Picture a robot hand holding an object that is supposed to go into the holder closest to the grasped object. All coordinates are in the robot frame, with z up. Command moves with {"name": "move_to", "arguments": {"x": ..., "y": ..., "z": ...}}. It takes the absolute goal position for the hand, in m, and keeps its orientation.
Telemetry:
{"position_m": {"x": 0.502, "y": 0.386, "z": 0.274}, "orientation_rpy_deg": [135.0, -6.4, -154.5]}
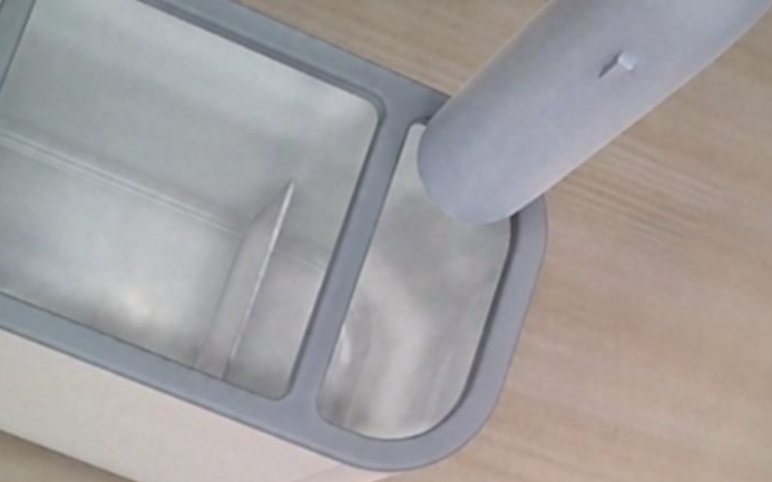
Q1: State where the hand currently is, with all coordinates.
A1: {"x": 0.502, "y": 0.386, "z": 0.274}
